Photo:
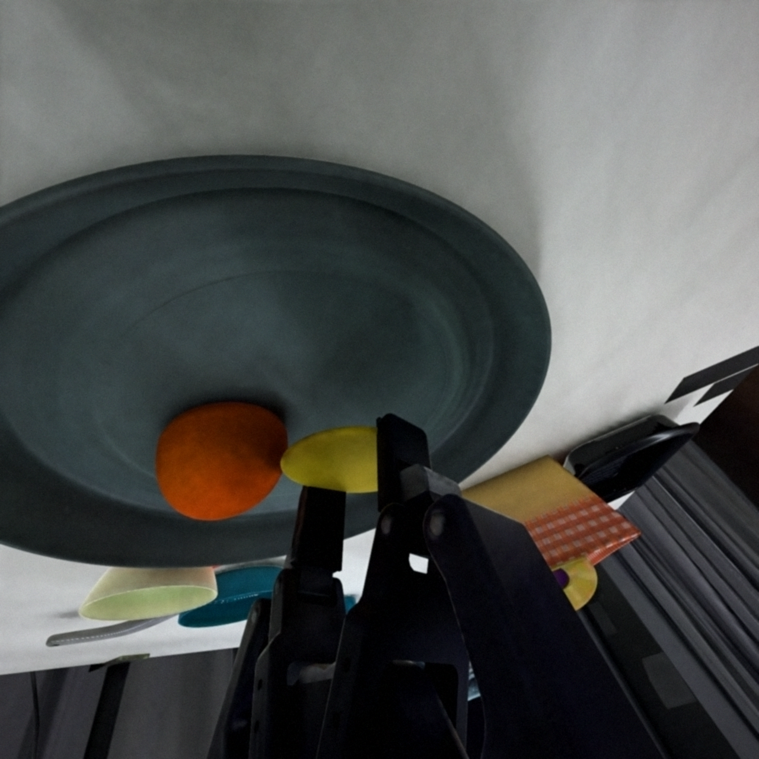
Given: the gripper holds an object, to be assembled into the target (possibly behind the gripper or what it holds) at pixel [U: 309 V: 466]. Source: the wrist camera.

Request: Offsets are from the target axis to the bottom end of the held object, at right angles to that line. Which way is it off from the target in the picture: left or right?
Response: Right

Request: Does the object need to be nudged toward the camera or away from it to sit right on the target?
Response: Away from it

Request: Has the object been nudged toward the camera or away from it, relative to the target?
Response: Toward it

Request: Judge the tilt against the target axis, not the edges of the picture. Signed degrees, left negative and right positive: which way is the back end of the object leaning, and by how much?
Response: -9°

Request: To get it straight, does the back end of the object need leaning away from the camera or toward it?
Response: Toward the camera

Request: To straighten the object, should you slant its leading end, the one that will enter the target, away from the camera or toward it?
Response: away

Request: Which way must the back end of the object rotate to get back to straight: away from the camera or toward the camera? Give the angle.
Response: Toward the camera, 3°
